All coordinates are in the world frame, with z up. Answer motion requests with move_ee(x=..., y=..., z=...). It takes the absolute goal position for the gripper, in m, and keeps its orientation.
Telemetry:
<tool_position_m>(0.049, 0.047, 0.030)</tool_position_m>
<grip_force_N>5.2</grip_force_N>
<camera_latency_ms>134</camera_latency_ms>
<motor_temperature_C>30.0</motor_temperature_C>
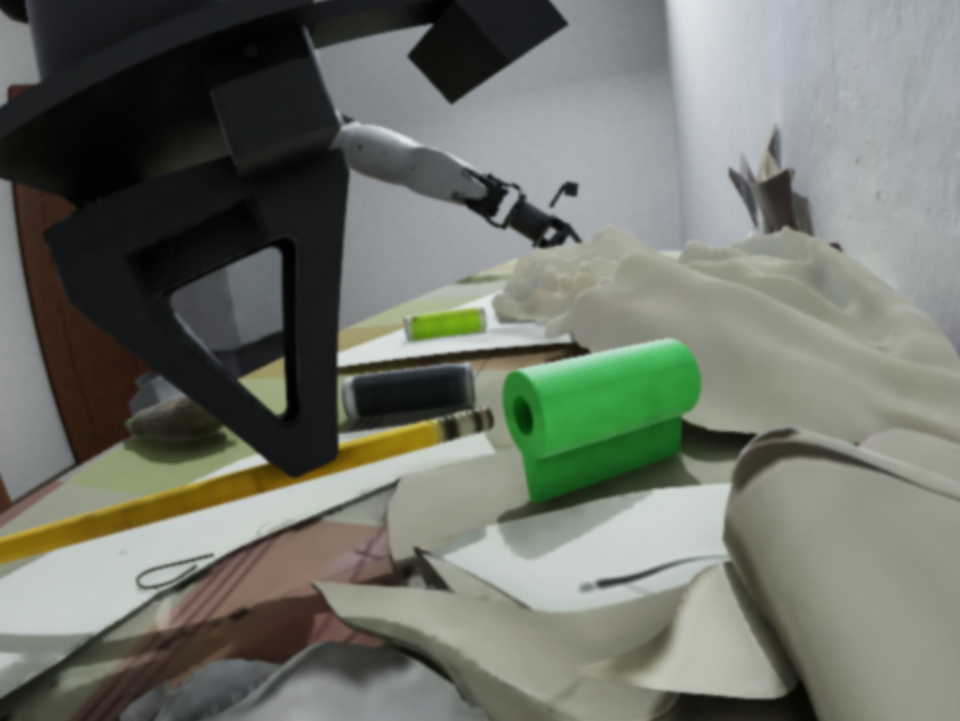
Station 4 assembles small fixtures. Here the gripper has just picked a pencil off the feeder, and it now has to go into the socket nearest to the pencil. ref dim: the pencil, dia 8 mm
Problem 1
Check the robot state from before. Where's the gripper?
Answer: (0.049, 0.047, 0.030)

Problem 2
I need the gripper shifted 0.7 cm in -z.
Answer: move_ee(x=0.049, y=0.047, z=0.023)
